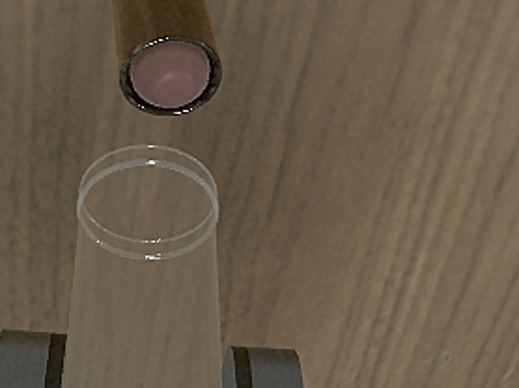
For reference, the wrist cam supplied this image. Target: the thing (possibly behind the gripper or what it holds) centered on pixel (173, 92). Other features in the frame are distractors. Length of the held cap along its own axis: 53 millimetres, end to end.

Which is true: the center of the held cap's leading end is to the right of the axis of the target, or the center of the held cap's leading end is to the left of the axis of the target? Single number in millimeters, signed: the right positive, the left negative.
-5.4
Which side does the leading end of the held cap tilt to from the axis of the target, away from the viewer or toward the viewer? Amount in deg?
away, 1°
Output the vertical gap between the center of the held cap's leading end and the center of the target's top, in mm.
15.4 mm
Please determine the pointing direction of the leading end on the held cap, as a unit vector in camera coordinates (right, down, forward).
[0.03, -0.59, 0.80]
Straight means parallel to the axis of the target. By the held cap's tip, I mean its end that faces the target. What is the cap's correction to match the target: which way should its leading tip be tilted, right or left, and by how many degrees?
Left, 6 degrees
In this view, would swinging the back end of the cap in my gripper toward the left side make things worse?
Yes
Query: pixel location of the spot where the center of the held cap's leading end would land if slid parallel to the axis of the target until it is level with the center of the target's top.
(138, 115)
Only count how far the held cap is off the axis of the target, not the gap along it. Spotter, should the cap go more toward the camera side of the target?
Yes
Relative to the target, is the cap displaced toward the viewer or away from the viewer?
Away from the viewer
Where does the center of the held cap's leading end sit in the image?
(148, 194)
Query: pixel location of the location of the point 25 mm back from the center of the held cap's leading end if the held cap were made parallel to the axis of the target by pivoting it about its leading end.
(168, 360)
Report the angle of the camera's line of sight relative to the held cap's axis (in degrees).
46°
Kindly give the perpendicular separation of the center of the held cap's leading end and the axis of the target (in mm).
6.4 mm
